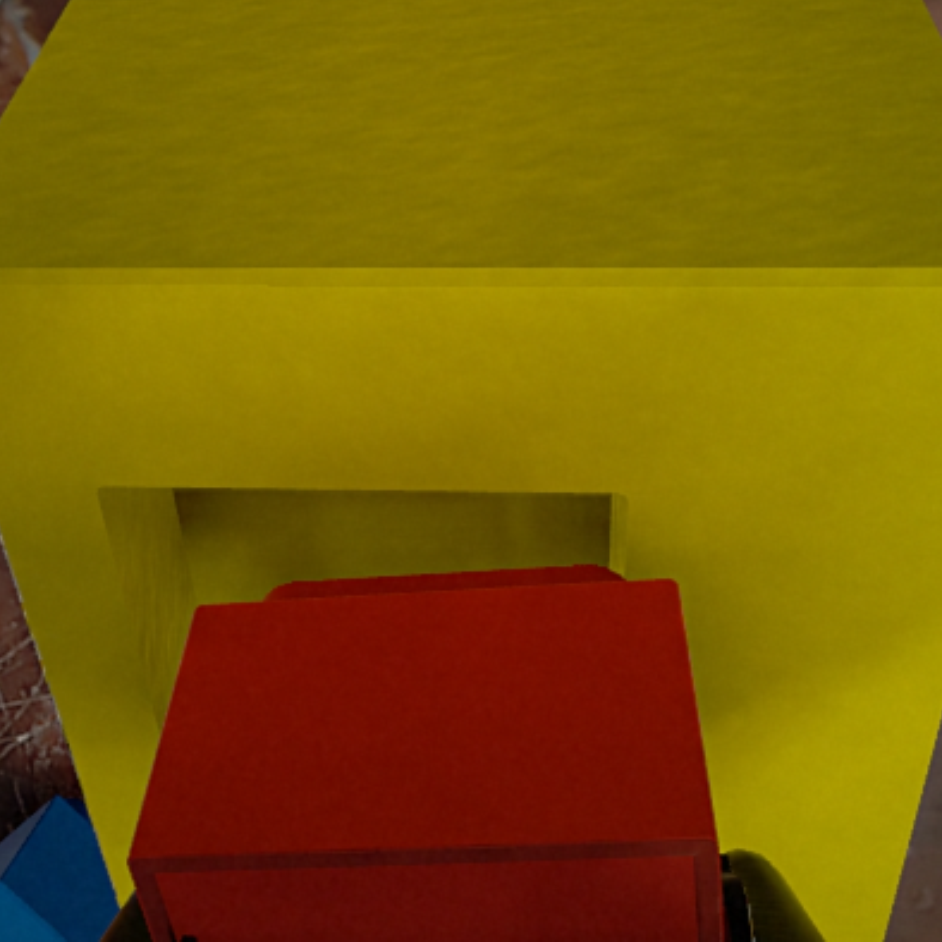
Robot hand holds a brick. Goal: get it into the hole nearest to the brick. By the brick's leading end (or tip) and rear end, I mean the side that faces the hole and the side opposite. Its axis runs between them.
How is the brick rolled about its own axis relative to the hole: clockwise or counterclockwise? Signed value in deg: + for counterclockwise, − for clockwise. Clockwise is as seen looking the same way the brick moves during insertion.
5

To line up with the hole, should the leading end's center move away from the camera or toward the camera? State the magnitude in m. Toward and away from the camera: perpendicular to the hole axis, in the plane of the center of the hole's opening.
away, 0.0003 m

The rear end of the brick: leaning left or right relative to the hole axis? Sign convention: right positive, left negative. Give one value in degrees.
0

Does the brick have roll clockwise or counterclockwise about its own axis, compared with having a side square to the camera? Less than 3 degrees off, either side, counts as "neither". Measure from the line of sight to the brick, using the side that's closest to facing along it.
counterclockwise

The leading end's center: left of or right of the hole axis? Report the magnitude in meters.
right, 0.0073 m

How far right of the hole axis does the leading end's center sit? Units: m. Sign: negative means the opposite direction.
0.0073

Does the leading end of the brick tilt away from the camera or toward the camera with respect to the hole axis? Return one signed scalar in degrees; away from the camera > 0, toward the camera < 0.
7

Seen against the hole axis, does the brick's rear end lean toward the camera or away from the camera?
toward
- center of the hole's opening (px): [382, 723]
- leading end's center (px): [473, 780]
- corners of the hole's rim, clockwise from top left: [94, 486], [628, 493], [609, 911], [201, 894]
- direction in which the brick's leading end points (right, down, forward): [0.06, -0.46, 0.89]
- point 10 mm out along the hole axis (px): [370, 845]
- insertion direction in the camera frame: [0.07, -0.56, 0.82]
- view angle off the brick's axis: 51 degrees
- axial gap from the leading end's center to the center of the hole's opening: 0.0044 m
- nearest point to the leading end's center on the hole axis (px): [377, 774]
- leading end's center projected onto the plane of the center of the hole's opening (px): [475, 729]
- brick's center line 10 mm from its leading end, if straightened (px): [469, 912]
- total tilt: 7 degrees
